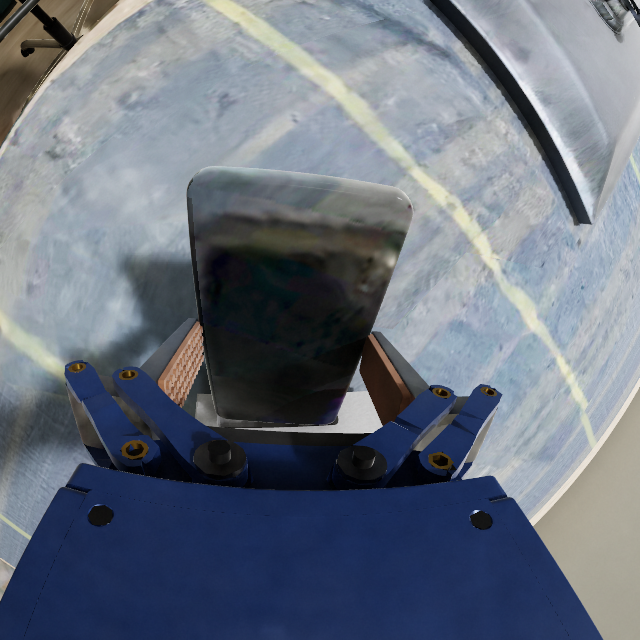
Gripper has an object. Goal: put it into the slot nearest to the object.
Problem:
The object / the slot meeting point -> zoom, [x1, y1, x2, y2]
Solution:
[50, 120, 420, 490]
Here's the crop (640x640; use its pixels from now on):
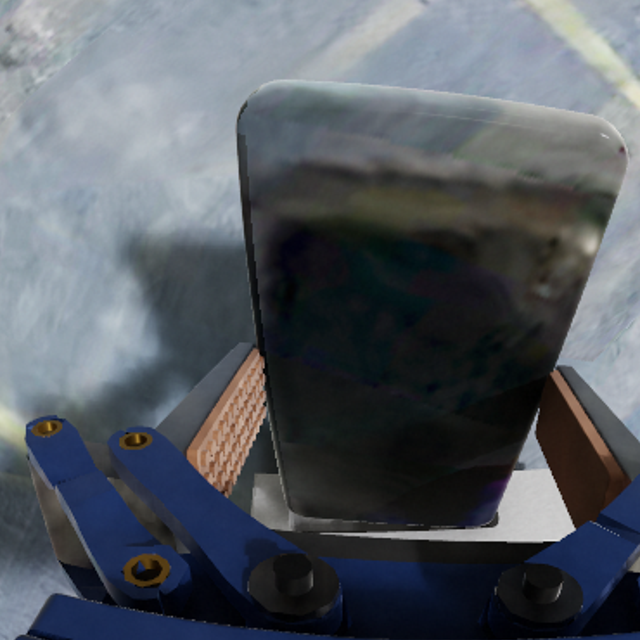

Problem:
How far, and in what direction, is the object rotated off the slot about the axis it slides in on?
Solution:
6 degrees clockwise

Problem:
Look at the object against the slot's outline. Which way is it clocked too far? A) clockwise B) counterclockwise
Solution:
A

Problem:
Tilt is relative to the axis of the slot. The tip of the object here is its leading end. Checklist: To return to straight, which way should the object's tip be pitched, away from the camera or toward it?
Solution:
The tip should be pitched 5° toward the camera.

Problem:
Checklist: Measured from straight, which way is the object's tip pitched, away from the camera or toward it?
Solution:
The tip is pitched 5° away from the camera.

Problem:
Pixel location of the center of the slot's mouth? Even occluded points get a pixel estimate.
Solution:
(395,517)

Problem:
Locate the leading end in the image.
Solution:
(389,515)

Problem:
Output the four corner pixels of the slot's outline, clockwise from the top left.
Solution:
(289,503), (494,499), (501,526), (288,532)

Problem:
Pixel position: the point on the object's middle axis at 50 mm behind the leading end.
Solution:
(397,440)

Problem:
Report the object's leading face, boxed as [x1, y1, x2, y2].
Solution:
[297, 498, 481, 529]

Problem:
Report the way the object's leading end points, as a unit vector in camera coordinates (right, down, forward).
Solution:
[-0.15, 0.70, 0.70]

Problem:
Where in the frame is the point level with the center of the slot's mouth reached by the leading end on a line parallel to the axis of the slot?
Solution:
(389,517)

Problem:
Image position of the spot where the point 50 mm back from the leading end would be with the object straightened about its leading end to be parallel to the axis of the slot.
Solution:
(399,430)
